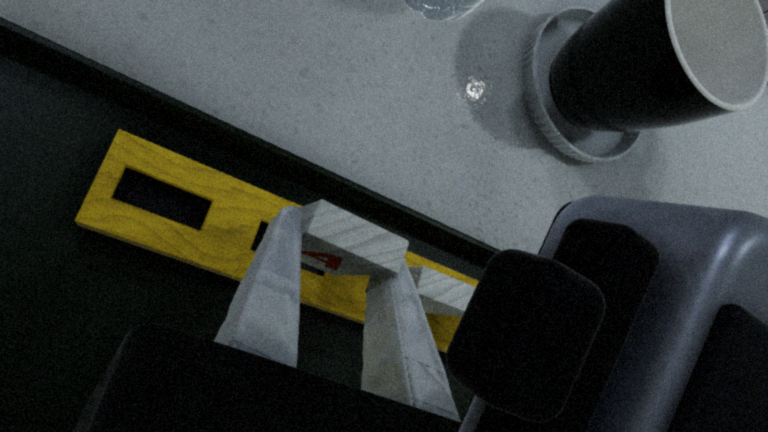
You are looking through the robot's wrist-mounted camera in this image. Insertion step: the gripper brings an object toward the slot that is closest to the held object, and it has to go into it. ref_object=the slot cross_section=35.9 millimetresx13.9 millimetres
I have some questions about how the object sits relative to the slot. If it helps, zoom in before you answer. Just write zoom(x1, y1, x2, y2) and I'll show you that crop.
zoom(140, 150, 360, 370)
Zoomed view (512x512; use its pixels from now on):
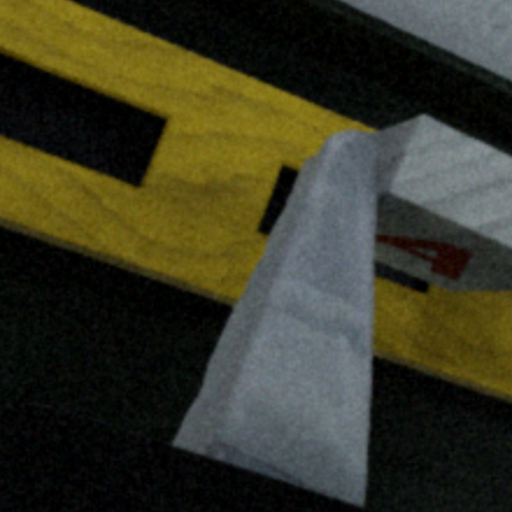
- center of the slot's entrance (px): (357, 230)
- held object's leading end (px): (380, 225)
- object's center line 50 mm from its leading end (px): (496, 206)
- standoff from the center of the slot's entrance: 23 mm
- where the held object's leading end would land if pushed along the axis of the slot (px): (343, 234)

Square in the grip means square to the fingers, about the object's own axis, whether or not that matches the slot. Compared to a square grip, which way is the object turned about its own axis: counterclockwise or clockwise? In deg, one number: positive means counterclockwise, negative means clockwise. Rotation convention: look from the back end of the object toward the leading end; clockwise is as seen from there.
-0.4

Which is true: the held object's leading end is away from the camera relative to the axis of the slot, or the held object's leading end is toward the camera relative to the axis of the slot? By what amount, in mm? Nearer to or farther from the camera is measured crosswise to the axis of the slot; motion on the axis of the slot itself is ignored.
toward, 3 mm

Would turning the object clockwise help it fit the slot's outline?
No.
